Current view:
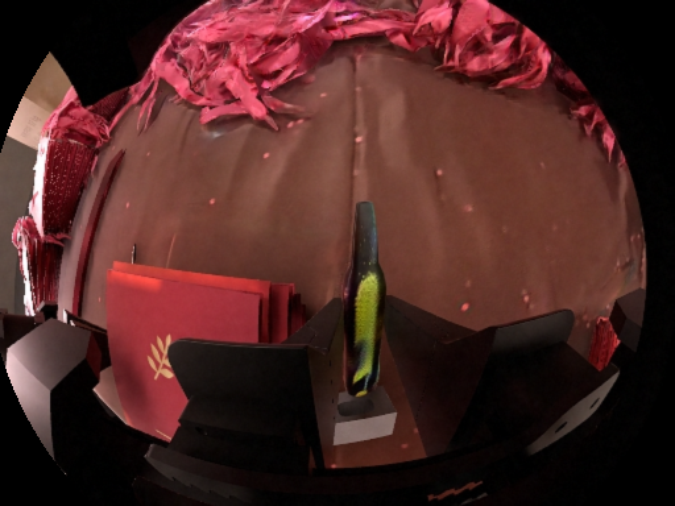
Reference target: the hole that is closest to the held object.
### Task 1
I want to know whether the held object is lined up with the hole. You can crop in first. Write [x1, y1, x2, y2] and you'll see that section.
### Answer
[250, 260, 440, 450]
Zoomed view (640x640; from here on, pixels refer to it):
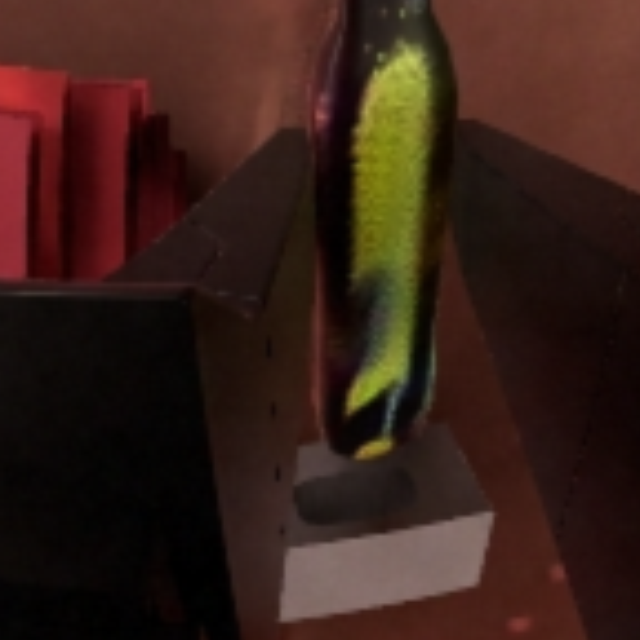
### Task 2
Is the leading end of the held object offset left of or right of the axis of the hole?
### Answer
Right
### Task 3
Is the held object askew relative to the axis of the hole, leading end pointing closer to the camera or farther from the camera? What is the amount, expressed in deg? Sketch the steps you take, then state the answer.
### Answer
If it were straight, the held object would be seen about 45° from end-on
It's seen about 34° from end-on
Its back end leans 45 - 34 = 11° closer to the camera, so its leading end points farther from the camera
Answer: Farther, 11°
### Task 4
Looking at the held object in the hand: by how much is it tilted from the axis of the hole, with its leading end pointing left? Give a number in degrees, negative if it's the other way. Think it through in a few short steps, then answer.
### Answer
Leading end at [370, 447]
50 mm back along its center line: [380, 248]
If it were straight, that would be at [383, 213]
The difference has a component of 1.9 px left
At about 6.91 px/mm, that's 1.9 / 6.91 = 0.3 mm
Its back end leans asin(0.3 / 50) = 0° that way
Answer: 0
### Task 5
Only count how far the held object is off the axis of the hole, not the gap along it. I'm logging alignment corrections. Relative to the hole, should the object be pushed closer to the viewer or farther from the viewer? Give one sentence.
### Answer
It should be pushed closer to the viewer.
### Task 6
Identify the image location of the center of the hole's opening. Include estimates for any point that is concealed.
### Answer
[355, 495]
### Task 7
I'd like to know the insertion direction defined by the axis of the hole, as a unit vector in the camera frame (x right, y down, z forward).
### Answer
[0.01, 0.98, 0.21]
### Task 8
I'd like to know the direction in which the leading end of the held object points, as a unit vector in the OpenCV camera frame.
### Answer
[0.03, 0.92, 0.38]
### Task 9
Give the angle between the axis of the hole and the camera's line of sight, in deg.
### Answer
41°
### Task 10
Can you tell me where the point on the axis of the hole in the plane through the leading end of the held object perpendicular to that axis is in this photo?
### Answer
[356, 491]
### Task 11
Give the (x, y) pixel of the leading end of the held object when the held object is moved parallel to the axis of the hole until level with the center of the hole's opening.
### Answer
[369, 451]
